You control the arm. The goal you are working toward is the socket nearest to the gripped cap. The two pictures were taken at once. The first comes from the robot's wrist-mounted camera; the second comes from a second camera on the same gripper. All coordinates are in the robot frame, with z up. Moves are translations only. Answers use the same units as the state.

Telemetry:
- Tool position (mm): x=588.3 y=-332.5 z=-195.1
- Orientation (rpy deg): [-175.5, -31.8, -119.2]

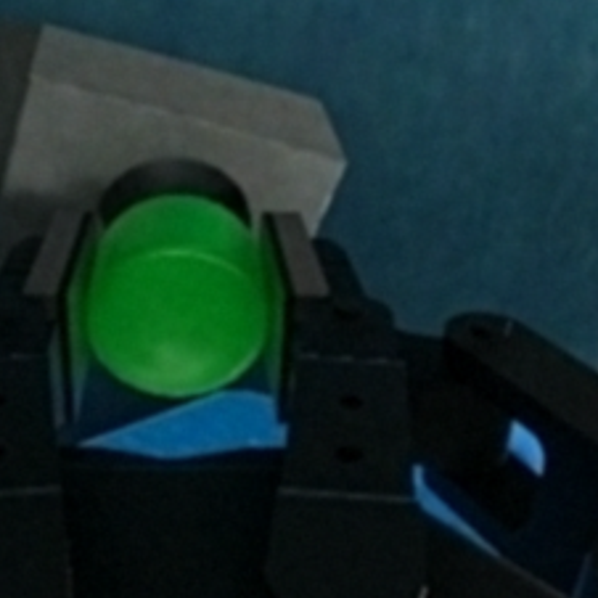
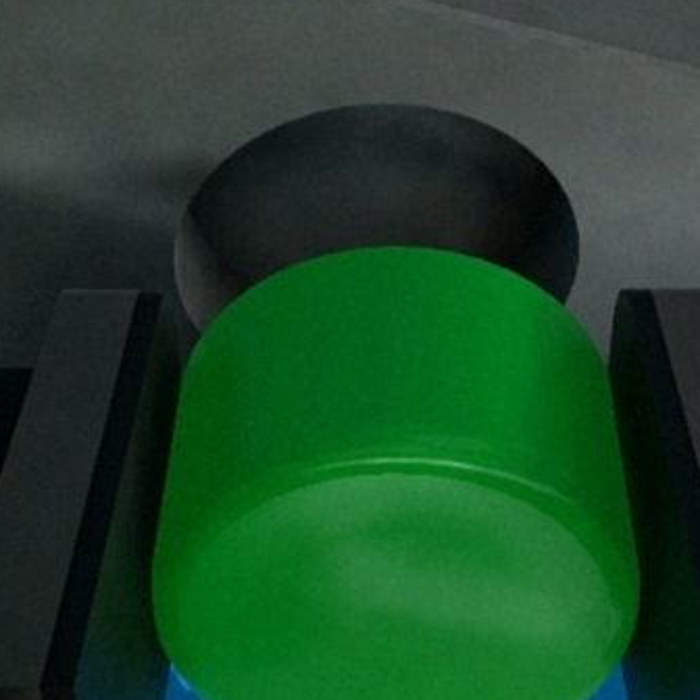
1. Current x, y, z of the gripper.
x=588.3 y=-332.5 z=-195.1
